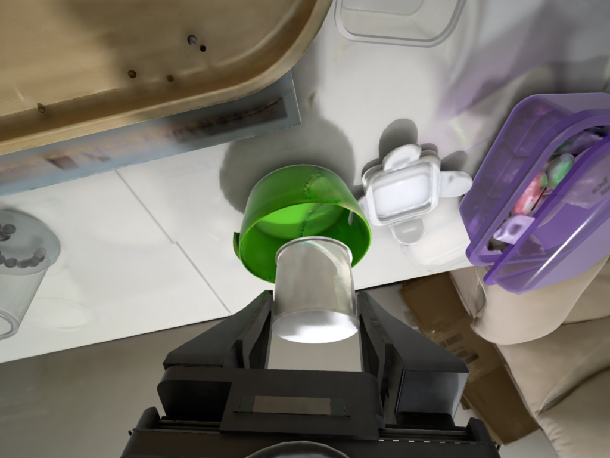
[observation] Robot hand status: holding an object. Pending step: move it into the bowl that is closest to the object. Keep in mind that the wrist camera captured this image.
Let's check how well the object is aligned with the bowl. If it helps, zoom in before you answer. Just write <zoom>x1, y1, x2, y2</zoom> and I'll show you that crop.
<zoom>180, 100, 460, 380</zoom>
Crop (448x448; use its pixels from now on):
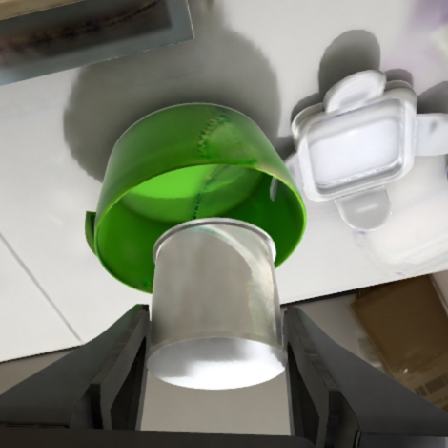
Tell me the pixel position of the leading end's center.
(214, 253)
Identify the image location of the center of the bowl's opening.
(202, 240)
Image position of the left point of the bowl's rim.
(101, 258)
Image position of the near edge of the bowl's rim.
(188, 167)
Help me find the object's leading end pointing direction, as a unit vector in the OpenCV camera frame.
[0.00, -0.79, 0.62]
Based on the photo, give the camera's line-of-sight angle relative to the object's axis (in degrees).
57°
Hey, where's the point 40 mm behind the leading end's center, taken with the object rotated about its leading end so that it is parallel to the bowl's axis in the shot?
(231, 345)
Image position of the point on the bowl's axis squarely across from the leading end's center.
(210, 286)
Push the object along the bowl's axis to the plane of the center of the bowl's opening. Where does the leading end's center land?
(205, 206)
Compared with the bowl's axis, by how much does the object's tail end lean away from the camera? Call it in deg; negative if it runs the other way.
3
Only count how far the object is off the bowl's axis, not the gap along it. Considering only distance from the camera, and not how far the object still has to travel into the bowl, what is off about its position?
It is too close to the camera
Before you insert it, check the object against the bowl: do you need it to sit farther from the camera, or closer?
Farther
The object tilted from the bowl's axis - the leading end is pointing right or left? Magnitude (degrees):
Right, 8°
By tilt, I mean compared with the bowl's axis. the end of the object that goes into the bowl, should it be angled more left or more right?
left
